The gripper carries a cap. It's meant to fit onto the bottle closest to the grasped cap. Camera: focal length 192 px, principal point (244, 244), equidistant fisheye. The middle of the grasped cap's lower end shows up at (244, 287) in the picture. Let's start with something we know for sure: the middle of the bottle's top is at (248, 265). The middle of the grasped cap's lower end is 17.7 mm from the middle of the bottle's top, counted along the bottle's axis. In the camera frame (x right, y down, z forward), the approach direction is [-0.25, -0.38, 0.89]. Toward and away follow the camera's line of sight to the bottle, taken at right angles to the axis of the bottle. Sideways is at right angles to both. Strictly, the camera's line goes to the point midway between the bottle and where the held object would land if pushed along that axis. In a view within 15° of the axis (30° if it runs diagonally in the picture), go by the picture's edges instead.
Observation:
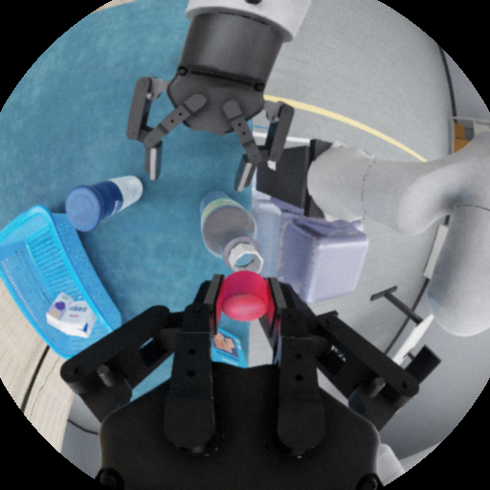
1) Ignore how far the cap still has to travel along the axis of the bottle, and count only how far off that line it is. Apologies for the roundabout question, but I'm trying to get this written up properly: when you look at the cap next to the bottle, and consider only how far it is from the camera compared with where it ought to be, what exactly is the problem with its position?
It's too far from the camera
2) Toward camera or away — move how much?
3.5 mm toward the camera.
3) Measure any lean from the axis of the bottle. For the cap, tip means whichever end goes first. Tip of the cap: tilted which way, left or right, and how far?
17° to the right
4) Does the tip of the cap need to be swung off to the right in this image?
No.
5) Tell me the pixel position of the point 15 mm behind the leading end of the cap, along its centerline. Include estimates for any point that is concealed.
(244, 303)
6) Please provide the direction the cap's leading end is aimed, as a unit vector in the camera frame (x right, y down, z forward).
[0.01, -0.53, 0.85]
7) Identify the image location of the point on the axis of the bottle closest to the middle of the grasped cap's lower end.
(255, 277)
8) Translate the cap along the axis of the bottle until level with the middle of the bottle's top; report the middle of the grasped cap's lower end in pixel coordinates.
(238, 274)
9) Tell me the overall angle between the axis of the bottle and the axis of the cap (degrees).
17°
